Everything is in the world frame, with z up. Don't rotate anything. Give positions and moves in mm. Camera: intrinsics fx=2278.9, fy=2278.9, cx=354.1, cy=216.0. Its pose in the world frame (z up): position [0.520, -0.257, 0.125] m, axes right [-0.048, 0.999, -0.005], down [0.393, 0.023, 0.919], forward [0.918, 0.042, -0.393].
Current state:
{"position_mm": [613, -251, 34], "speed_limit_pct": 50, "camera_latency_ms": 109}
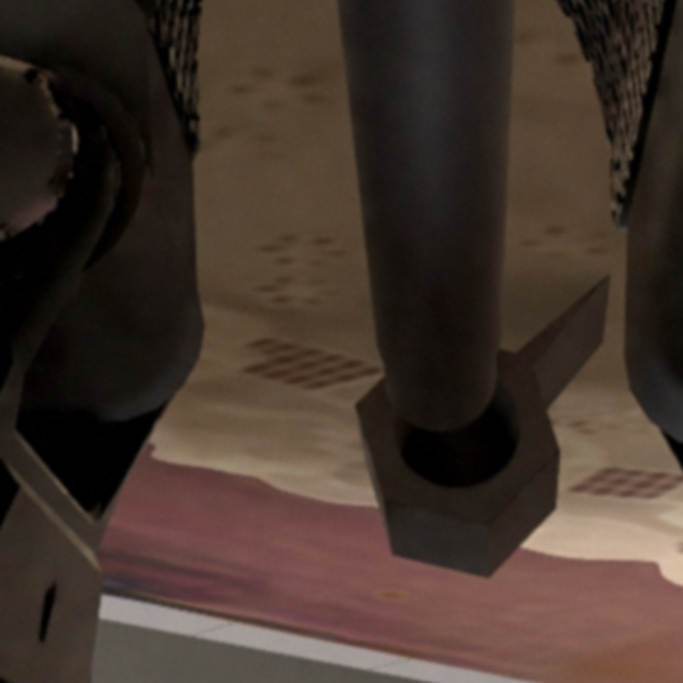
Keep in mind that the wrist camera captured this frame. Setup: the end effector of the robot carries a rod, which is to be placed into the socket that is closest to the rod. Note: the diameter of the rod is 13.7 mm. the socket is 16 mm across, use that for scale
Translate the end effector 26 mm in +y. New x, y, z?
[613, -225, 34]
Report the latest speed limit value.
50%
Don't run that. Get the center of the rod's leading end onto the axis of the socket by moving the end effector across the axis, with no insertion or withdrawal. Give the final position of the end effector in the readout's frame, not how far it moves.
[613, -250, 31]
